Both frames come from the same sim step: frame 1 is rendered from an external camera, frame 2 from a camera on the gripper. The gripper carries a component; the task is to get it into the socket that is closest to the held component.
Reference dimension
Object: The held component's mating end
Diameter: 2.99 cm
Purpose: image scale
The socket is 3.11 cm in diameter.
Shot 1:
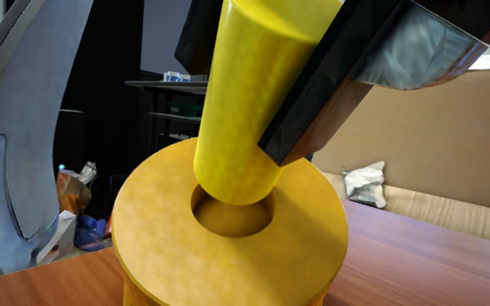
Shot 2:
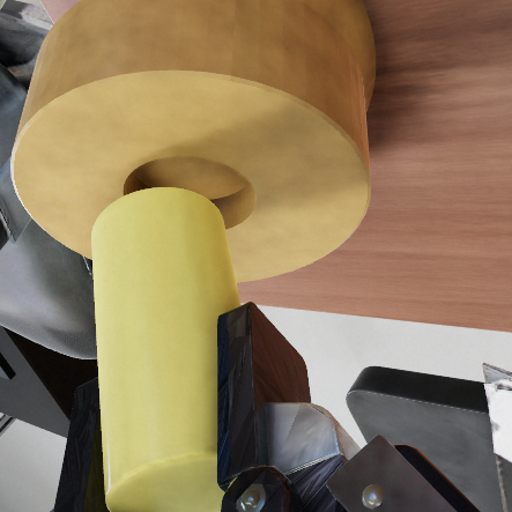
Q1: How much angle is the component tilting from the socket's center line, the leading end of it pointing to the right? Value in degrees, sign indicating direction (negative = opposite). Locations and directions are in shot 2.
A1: -11

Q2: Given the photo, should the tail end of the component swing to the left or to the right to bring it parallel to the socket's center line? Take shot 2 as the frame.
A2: left

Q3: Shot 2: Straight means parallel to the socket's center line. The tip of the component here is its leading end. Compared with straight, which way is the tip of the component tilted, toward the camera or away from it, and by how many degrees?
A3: Away from the camera, 9°

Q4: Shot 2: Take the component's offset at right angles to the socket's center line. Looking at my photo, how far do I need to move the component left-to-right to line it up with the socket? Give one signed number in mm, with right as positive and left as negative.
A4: +6 mm

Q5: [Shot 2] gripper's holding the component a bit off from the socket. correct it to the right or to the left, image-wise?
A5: to the right

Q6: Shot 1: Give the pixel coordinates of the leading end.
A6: x=235, y=168

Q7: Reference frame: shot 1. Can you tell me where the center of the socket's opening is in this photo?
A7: x=234, y=201

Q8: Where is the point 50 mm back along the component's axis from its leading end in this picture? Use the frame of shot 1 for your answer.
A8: x=283, y=45

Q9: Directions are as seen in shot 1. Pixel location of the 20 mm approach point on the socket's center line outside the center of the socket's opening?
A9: x=238, y=159

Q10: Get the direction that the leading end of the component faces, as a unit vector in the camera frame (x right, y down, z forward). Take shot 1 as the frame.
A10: [-0.25, 0.62, 0.75]

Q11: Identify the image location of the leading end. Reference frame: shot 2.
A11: x=158, y=231

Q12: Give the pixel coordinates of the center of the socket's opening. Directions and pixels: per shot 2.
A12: x=189, y=197

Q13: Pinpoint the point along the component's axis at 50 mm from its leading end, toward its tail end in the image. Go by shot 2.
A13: x=185, y=440

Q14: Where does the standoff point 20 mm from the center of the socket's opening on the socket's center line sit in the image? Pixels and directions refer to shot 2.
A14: x=182, y=272

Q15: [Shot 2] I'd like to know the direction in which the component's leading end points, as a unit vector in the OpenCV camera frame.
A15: [-0.14, -0.70, 0.70]

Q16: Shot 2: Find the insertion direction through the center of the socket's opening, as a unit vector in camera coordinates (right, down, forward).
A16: [0.06, -0.79, 0.61]

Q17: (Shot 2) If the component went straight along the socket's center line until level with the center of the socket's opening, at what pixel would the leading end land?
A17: x=162, y=194

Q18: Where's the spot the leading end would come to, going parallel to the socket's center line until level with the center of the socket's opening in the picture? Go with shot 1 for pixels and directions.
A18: x=233, y=188

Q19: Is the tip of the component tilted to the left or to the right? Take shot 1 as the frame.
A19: The tip is tilted to the left.

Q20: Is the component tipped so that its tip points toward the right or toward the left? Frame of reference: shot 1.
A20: Its tip points toward the left.
